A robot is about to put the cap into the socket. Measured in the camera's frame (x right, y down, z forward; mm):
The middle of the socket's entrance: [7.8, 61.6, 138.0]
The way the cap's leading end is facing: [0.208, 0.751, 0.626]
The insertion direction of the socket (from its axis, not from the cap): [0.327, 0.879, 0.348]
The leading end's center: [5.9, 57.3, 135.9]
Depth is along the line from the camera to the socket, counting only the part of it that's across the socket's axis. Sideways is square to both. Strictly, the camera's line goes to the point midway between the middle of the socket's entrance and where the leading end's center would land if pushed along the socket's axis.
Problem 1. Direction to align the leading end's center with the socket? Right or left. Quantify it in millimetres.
0.3 mm right

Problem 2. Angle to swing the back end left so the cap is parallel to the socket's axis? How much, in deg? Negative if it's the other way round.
1

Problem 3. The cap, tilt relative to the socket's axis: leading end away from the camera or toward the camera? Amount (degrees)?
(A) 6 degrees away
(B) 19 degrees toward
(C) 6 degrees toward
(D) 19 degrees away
D
